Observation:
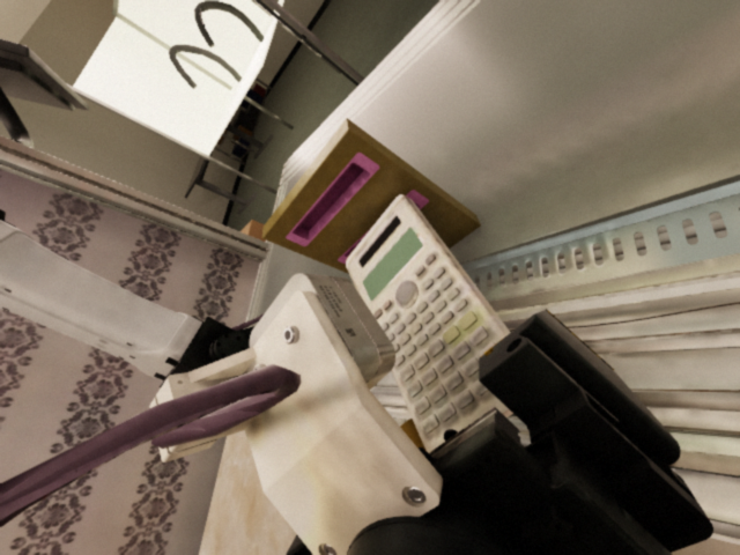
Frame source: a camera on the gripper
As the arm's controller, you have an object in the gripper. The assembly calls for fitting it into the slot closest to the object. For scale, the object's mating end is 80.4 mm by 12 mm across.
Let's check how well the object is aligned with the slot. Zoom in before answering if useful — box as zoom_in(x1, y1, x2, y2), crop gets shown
zoom_in(150, 115, 590, 555)
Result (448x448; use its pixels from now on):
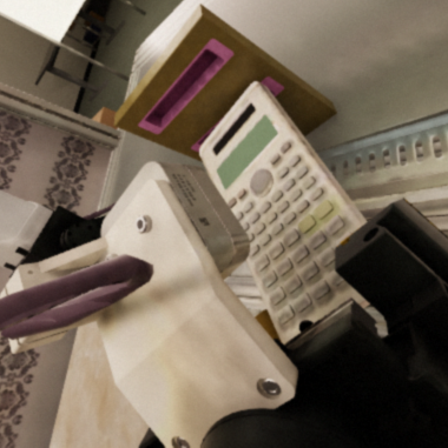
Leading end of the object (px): (229, 118)
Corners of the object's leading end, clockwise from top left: (252, 80), (263, 86), (208, 151), (198, 147)
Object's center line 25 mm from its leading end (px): (240, 136)
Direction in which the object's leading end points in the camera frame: [-0.33, -0.68, 0.65]
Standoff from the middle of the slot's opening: 9.9 mm
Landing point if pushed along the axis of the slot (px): (227, 110)
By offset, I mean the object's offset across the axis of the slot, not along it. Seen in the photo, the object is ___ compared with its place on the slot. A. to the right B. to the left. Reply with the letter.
B
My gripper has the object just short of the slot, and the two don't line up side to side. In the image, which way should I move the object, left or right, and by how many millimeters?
Right, 3.6 mm
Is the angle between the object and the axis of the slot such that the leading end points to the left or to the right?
Left
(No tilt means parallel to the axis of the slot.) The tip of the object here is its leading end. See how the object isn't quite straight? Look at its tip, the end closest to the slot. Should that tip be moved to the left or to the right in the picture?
Right
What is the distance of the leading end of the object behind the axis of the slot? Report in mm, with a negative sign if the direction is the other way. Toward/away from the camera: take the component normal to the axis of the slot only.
-13.9
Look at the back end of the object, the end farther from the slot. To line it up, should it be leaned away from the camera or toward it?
Away
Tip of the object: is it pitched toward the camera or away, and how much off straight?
Away, 4.4°
